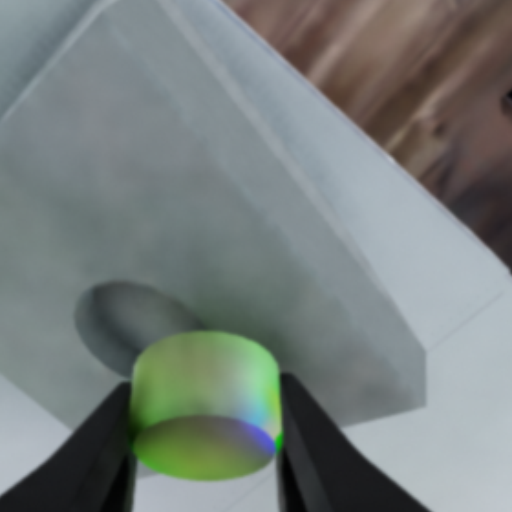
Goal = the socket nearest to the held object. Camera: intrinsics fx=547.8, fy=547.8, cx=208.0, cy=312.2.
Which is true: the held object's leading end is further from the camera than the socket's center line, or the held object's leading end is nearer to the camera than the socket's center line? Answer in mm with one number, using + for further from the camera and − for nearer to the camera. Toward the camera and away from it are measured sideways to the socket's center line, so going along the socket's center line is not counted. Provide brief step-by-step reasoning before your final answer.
Leading end at (206, 376), socket at (142, 338)
Gap along the axis ≈ 9.5 mm
Pushed straight in, it lands at (218, 344)
Its miss has a component of 25.6 px nearer to the camera
Scale that way ≈ 2.86 px/mm
Offset = 25.6 / 2.86 = 9.0 mm
So: -9.0
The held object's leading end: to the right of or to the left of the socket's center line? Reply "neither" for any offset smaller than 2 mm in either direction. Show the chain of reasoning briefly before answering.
Leading end at (206, 376), socket at (142, 338)
Gap along the axis ≈ 9.5 mm
Pushed straight in, it lands at (218, 344)
Its miss has a component of 71.7 px to the right
Scale that way ≈ 4.4 px/mm
Offset = 71.7 / 4.4 = 16.3 mm
So: right
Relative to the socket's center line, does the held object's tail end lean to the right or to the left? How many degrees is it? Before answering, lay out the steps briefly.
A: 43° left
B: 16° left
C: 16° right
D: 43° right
Leading end at (206, 376)
10 mm back along its center line: (205, 418)
If it were straight, that would be at (192, 414)
The difference has a component of 14.0 px to the right
At about 5.06 px/mm, that's 14.0 / 5.06 = 2.8 mm
Its tail end leans asin(2.8 / 10) = 16° that way, so its leading end points to the left
So: C
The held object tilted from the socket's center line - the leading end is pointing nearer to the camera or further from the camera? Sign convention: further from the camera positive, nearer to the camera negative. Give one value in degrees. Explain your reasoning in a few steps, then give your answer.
Leading end at (206, 376)
10 mm back along its center line: (205, 418)
If it were straight, that would be at (192, 414)
The difference has a component of 0.5 px further from the camera
At about 2.92 px/mm, that's 0.5 / 2.92 = 0.2 mm
Its tail end leans asin(0.2 / 10) = 1° that way, so its leading end points nearer to the camera
So: -1
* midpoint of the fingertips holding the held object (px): (206, 398)
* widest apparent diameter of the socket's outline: 150 px
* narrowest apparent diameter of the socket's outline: 95 px
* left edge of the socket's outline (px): (74, 308)
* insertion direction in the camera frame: [0.28, -0.66, 0.70]
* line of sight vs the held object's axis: 56°
